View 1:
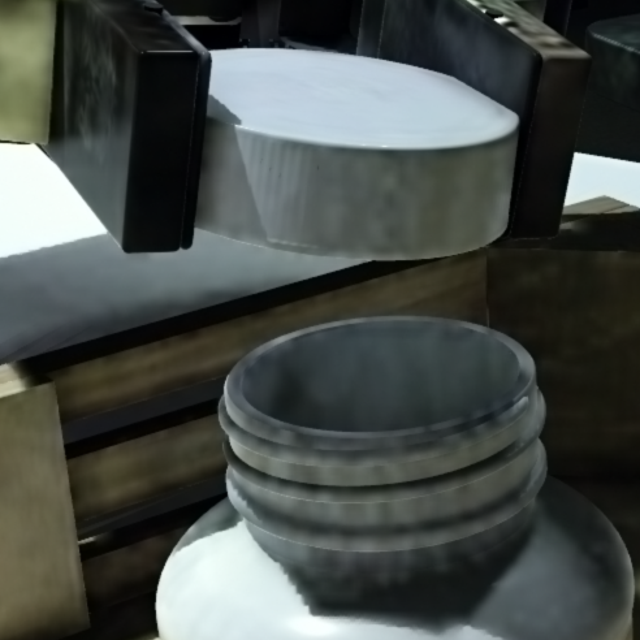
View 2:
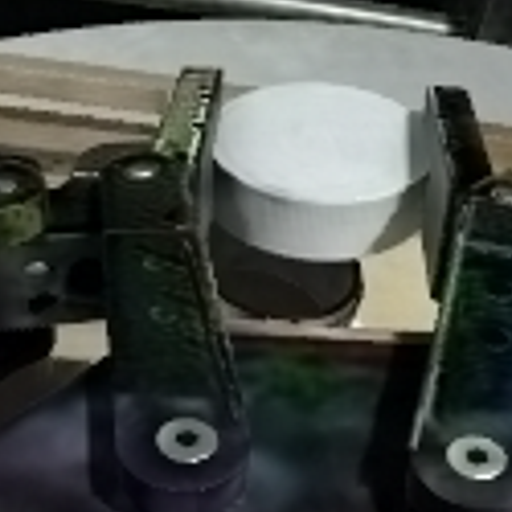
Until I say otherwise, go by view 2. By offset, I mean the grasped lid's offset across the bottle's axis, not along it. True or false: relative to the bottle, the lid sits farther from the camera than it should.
False
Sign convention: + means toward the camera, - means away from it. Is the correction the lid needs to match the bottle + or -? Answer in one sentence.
The correction is -.
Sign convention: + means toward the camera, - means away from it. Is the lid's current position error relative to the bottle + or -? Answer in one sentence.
The error is +.
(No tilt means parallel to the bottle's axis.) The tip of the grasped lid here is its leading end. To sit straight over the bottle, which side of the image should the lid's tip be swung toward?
Left
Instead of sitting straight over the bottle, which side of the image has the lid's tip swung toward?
Right
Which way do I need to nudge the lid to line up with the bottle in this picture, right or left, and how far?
Left, 3.9 mm
